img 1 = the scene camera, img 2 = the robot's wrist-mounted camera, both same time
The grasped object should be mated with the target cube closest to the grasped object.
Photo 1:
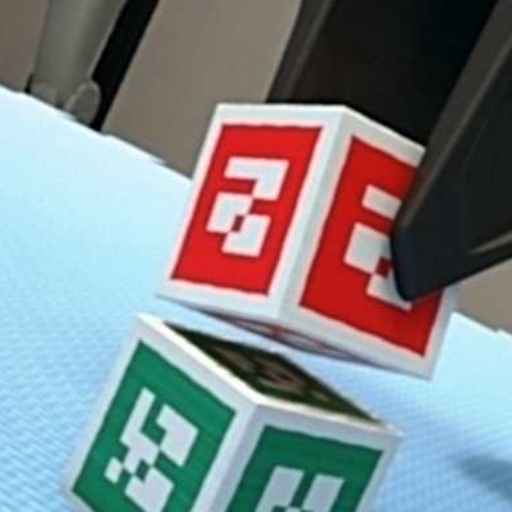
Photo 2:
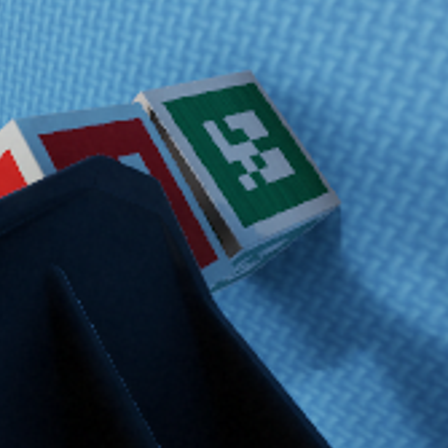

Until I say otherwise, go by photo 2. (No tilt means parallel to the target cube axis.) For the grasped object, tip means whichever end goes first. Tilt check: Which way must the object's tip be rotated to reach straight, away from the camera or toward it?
The tip must be rotated 15° toward the camera.
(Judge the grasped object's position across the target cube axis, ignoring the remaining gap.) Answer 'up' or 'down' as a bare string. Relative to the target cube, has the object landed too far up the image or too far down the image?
down
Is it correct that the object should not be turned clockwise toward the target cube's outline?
Yes
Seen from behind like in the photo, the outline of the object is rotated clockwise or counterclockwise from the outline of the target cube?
clockwise
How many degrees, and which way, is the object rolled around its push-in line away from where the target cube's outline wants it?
7° clockwise.
